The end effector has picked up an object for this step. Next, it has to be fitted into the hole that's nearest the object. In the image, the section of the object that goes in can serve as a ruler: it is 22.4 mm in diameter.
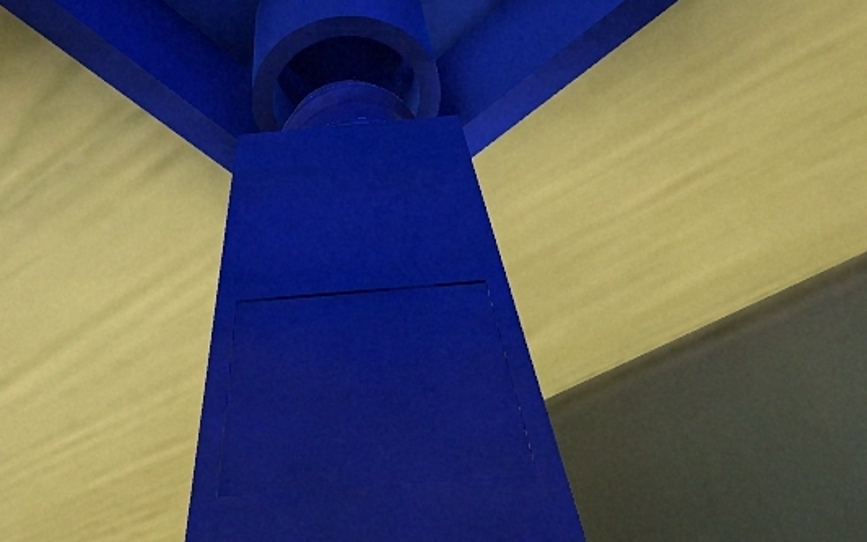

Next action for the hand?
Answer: Tilt the object's back end 7.1° away from the camera, pivoting on its leading end. Move the object 2.2 mm toward the camera. Then slide it straight in.
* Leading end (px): (349, 136)
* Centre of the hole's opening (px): (346, 101)
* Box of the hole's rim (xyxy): [272, 35, 419, 161]
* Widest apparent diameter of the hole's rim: 147 px
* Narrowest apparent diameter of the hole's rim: 124 px
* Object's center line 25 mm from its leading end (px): (356, 218)
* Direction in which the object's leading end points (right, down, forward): [0.00, -0.55, 0.84]
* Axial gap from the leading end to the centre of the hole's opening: 7.0 mm
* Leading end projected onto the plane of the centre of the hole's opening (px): (347, 112)
